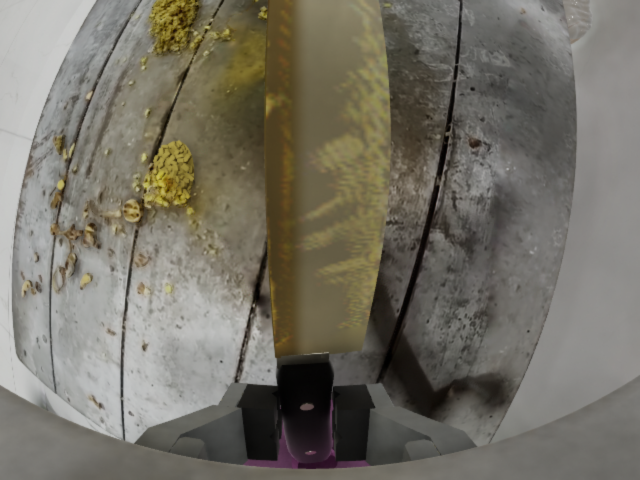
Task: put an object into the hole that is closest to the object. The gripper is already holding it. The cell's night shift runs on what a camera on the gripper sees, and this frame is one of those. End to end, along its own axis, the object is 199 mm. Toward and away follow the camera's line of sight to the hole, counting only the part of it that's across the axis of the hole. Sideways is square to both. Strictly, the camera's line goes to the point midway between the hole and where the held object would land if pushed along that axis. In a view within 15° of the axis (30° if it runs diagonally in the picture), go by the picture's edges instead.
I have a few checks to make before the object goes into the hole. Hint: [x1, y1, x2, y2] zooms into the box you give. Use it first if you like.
[260, 360, 380, 480]
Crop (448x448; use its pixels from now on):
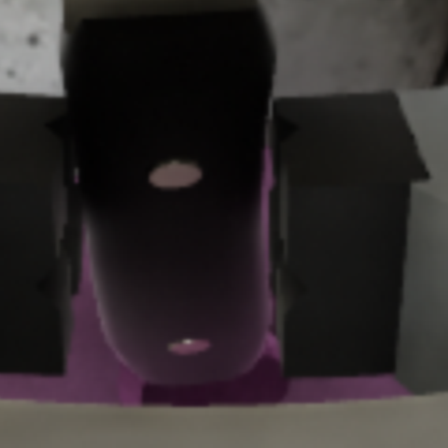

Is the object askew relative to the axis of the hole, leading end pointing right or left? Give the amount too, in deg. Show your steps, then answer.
Leading end at [188, 352]
50 mm back along its center line: [180, 171]
If it were straight, that would be at [101, 210]
The difference has a component of 89.0 px right
At about 11.71 px/mm, that's 89.0 / 11.71 = 7.6 mm
Its tail end leans asin(7.6 / 50) = 9° that way, so its leading end points left
So: 9° left

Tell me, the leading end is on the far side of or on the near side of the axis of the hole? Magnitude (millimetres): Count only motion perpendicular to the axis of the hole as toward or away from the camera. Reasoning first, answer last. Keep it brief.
Leading end at [188, 352], hole at [202, 377]
Gap along the axis ≈ 5.4 mm
Pushed straight in, it lands at [194, 362]
Its miss has a component of 17.4 px to the far side
Scale that way ≈ 7.33 px/mm
Offset = 17.4 / 7.33 = 2.4 mm
So: 2.4 mm to the far side

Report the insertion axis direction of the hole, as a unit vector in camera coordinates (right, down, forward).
[0.12, 0.82, 0.56]

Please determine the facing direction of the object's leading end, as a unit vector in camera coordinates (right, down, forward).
[-0.01, 0.87, 0.49]

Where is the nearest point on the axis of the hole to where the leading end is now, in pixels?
[196, 368]
